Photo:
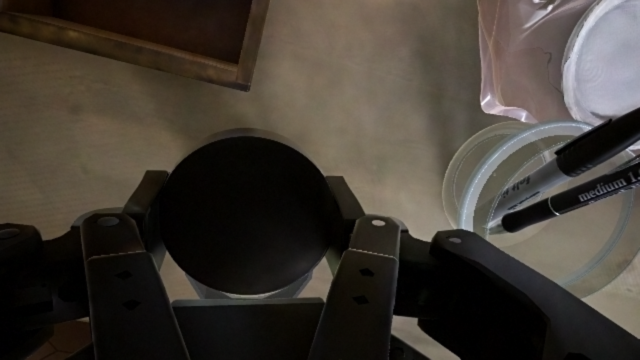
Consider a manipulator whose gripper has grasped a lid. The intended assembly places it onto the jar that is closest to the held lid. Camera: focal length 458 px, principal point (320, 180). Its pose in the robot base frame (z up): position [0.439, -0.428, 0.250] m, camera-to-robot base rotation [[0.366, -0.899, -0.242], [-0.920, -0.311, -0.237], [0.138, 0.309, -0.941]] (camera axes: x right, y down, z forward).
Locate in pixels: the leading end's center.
(249, 205)
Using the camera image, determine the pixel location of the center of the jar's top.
(250, 261)
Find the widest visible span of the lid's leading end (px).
165 px
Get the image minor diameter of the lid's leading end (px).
148 px
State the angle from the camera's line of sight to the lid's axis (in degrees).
22°
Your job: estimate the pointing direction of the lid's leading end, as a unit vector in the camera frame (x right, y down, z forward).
[-0.15, -0.32, 0.93]
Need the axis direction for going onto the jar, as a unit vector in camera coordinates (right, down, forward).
[-0.14, -0.31, 0.94]
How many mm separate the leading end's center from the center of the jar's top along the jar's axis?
8.0 mm
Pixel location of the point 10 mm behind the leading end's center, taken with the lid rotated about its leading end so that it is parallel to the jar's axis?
(248, 217)
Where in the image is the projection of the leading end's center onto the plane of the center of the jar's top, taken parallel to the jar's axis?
(249, 197)
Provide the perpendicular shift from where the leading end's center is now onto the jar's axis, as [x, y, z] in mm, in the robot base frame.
[-22.7, -8.4, 0.0]
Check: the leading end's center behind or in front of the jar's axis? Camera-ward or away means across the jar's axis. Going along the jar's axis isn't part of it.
In front
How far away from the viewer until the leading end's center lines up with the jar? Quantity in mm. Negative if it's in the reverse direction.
24.2
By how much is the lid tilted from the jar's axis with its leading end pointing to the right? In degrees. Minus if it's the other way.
-1
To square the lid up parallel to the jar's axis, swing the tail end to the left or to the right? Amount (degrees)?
Left, 1°
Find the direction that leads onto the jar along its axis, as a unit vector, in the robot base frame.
[0.00, 0.00, -1.00]
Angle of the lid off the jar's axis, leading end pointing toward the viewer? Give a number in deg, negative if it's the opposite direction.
1
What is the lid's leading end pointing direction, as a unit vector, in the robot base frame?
[0.01, 0.02, -1.00]
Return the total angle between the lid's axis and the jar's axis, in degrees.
1°
